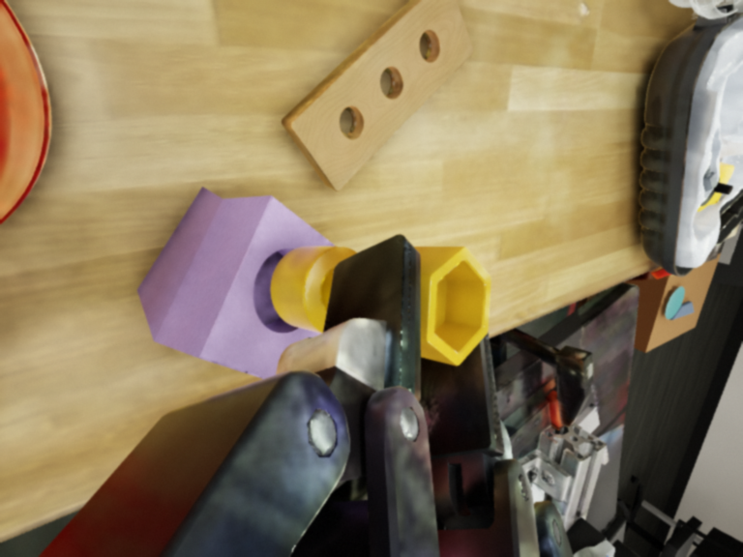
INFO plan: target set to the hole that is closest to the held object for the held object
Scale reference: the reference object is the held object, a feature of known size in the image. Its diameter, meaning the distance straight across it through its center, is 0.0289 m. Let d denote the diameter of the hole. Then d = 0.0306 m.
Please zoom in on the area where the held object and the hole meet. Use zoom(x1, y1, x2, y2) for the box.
zoom(150, 90, 510, 450)
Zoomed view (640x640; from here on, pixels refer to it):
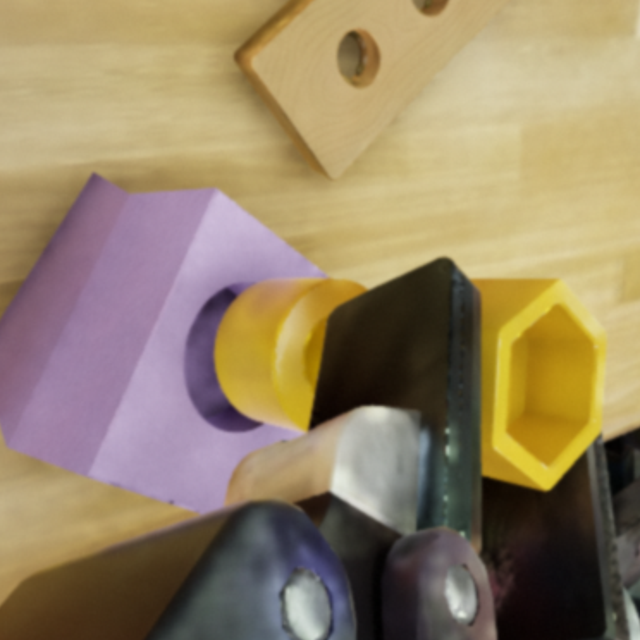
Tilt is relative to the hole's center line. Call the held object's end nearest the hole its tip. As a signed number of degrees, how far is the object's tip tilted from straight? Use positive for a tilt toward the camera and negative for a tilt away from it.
-9°
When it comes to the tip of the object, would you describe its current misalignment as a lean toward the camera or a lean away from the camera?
Away
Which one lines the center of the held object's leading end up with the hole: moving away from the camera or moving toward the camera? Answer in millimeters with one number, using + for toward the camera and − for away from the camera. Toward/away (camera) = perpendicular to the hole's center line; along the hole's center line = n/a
2.1
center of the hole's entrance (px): (246, 357)
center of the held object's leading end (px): (277, 350)
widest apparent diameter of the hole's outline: 151 px
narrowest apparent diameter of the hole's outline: 115 px
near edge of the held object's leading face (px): (213, 341)
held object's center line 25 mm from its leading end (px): (357, 361)
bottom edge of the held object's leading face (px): (266, 422)
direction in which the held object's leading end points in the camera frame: [-0.68, -0.06, 0.73]
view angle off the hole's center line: 41°
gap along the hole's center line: 6.4 mm
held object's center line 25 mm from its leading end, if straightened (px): (373, 363)
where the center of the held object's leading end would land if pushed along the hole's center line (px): (256, 347)
